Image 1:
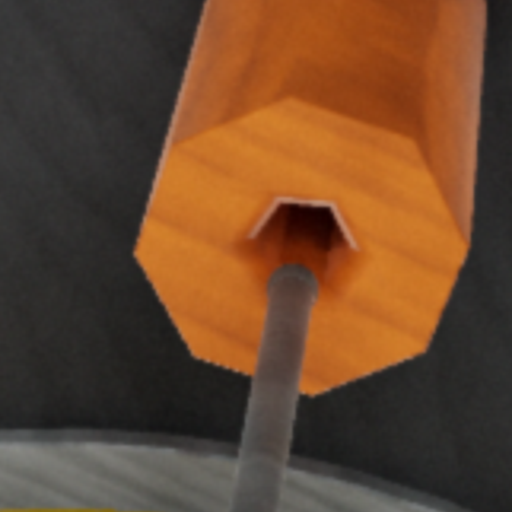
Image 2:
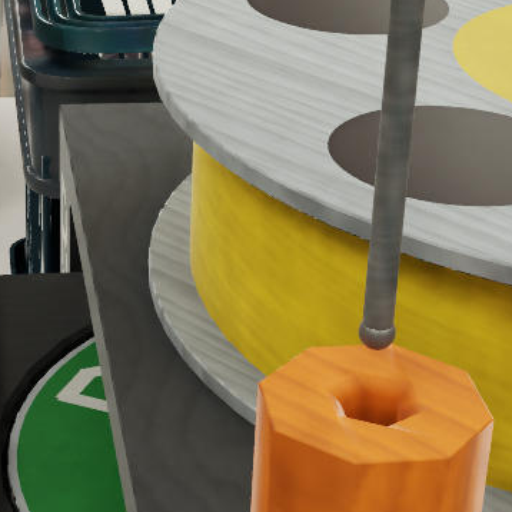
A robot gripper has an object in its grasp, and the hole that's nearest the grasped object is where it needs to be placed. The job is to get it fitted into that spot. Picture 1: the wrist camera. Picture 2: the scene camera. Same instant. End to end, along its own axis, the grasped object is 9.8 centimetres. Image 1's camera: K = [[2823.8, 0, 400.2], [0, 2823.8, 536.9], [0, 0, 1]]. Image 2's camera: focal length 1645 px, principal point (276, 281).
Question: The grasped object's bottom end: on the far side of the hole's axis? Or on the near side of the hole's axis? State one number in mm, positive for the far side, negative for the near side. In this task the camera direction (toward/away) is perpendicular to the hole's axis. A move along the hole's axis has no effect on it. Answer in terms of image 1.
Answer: -1.5
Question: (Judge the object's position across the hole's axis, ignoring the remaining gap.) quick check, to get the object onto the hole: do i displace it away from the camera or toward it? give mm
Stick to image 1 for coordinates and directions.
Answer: away from the camera, 1.5 mm
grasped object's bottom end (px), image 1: (294, 277)
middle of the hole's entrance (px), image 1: (300, 251)
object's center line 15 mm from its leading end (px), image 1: (275, 388)
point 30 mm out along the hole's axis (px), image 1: (260, 477)
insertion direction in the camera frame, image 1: [0.05, -0.55, 0.83]
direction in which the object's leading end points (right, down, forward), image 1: [0.05, -0.55, 0.83]
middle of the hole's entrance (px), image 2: (375, 398)
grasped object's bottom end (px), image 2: (375, 347)
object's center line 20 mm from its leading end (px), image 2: (393, 157)
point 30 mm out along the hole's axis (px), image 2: (402, 117)
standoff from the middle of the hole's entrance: 6.6 mm
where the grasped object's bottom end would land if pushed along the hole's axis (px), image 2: (370, 406)
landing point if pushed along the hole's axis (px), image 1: (302, 232)
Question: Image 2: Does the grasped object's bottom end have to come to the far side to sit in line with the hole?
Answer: yes
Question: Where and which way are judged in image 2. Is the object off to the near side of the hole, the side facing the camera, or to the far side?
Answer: near
